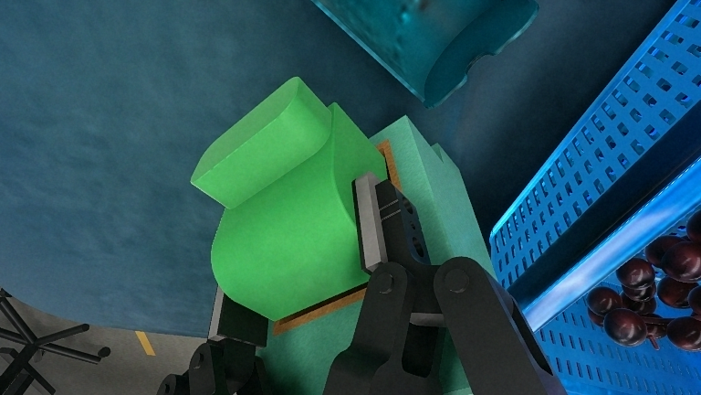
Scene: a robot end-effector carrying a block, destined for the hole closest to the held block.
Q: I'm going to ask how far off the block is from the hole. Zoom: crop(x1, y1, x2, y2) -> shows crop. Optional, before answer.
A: crop(140, 15, 520, 395)
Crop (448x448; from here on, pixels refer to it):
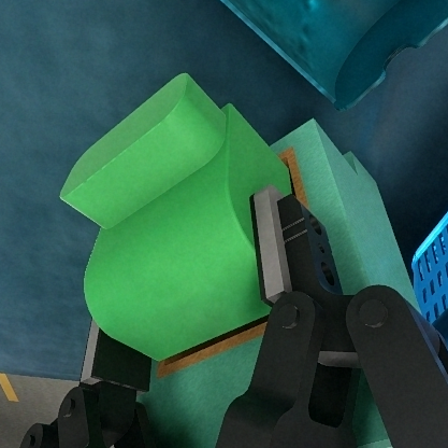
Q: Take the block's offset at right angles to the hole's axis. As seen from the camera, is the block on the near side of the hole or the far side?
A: near
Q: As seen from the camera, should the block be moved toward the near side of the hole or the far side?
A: far
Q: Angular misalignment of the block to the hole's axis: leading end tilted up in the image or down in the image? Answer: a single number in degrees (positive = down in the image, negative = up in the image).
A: 4
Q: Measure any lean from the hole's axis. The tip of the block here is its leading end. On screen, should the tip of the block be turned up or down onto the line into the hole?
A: up
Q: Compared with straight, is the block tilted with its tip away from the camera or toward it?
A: It's tilted with its tip toward the camera.
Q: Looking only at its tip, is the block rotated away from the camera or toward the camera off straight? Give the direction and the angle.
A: Toward the camera, 5°
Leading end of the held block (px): (227, 258)
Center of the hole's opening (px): (229, 255)
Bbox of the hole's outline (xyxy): [164, 156, 320, 366]
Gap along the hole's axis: 4.3 mm
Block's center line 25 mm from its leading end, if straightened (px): (181, 227)
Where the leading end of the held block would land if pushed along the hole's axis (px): (234, 263)
